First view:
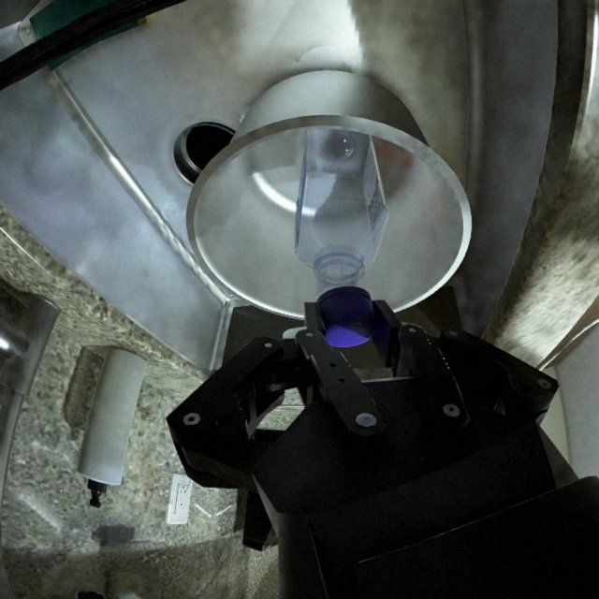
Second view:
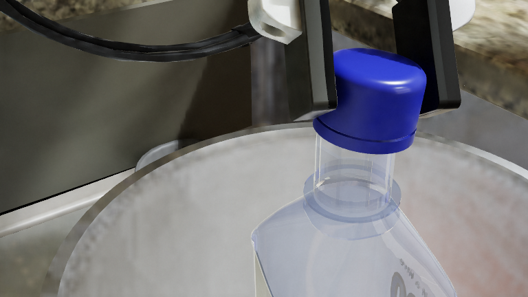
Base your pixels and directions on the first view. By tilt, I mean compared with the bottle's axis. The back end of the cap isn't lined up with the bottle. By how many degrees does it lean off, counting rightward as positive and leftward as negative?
+7°

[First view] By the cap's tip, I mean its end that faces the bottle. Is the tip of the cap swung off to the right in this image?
No.

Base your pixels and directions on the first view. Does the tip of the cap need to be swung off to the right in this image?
Yes.

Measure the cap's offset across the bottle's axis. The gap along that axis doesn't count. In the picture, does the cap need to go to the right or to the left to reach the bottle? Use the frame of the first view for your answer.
It needs to go to the left.
